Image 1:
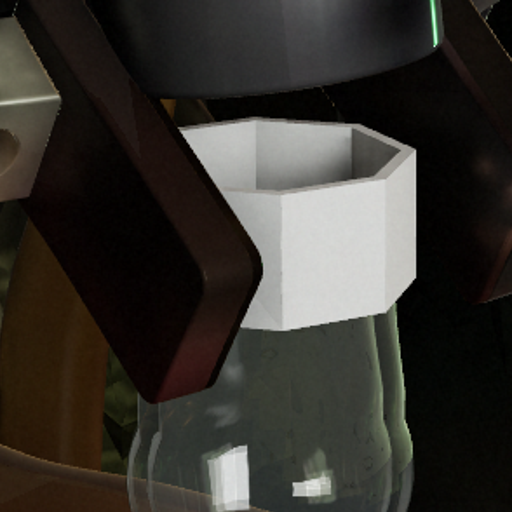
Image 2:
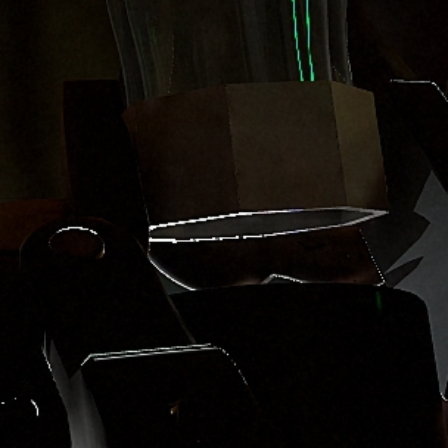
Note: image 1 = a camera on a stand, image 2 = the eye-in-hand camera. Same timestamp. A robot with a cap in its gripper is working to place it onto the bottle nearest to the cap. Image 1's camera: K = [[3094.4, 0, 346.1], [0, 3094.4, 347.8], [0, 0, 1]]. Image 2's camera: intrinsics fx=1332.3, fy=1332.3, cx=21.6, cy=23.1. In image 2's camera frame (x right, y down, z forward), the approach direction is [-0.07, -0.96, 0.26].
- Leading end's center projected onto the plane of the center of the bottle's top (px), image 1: (273, 154)
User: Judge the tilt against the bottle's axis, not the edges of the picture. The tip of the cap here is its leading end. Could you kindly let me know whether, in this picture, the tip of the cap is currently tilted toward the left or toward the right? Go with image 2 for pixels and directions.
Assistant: The tip is tilted toward the right.
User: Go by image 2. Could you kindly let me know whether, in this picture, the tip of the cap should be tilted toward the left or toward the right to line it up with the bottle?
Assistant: The tip should be tilted toward the left.
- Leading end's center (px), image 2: (266, 309)
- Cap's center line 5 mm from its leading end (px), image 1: (266, 14)
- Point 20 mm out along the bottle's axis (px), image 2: (276, 406)
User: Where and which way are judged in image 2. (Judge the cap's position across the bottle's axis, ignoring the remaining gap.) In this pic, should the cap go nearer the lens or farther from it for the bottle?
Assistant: Nearer
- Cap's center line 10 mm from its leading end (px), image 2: (274, 400)
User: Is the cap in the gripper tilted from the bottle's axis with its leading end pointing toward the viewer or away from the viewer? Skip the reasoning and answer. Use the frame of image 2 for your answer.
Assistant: Away
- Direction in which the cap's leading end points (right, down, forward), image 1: [0.12, 0.96, 0.26]
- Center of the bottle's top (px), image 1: (266, 154)
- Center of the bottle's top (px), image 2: (254, 225)
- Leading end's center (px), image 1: (272, 64)
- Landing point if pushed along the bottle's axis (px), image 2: (256, 226)
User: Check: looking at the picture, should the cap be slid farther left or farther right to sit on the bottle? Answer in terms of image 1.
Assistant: Farther left
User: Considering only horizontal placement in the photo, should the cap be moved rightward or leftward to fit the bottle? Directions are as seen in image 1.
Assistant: It should be moved leftward.
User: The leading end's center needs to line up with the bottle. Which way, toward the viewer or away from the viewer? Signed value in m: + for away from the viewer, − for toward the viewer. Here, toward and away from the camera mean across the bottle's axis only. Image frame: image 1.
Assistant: 0.000
